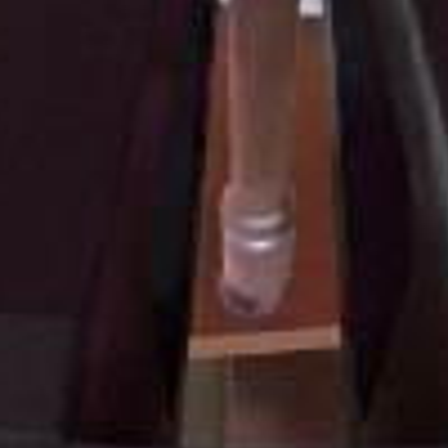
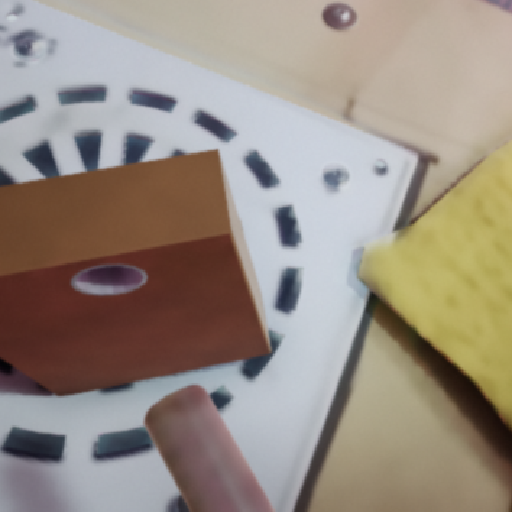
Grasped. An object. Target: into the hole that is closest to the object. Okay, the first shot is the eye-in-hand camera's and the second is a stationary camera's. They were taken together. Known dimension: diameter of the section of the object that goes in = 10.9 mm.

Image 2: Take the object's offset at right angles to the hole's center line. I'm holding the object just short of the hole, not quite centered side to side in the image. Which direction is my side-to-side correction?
Leftward.
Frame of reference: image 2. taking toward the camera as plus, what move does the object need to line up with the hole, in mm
-6.7 mm
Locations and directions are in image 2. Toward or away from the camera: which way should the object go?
Away from the camera
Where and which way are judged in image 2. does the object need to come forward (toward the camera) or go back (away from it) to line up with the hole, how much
back, 6.7 mm
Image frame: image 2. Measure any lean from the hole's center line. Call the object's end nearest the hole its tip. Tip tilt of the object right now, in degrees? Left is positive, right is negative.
+21°
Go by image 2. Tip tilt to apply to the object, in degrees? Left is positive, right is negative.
-21°
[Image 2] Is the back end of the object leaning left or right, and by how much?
Right, 21°
